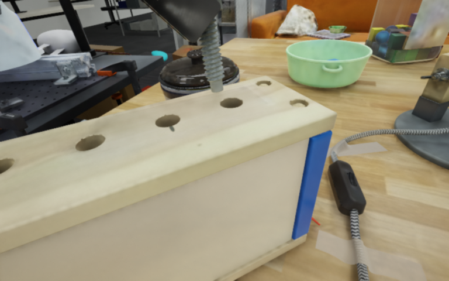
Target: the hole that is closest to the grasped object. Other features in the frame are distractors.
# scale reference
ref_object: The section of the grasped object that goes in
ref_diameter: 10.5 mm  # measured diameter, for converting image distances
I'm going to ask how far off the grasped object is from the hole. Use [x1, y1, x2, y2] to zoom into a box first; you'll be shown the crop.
[160, 10, 270, 120]
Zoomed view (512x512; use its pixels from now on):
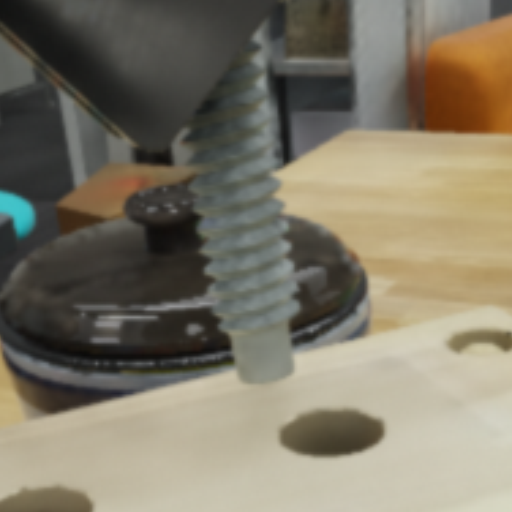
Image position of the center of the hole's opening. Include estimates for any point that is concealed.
(331, 431)
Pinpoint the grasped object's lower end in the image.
(267, 376)
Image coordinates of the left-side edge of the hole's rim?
(278, 435)
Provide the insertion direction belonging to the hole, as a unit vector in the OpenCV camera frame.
[0.07, 0.81, 0.58]
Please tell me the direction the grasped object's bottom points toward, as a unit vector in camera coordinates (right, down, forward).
[0.15, 0.87, 0.47]
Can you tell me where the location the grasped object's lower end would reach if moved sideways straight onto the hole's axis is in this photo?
(328, 373)
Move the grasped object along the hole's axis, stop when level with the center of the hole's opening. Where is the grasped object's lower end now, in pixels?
(272, 433)
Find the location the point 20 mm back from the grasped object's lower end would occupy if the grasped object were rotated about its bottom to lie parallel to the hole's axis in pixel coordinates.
(252, 217)
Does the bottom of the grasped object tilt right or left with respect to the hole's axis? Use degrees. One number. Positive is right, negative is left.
4
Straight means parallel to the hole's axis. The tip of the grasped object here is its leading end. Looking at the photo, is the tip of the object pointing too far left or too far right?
It's pointing too far right.
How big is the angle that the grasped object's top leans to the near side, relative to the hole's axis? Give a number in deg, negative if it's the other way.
-7
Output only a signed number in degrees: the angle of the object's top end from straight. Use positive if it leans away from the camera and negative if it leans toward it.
7
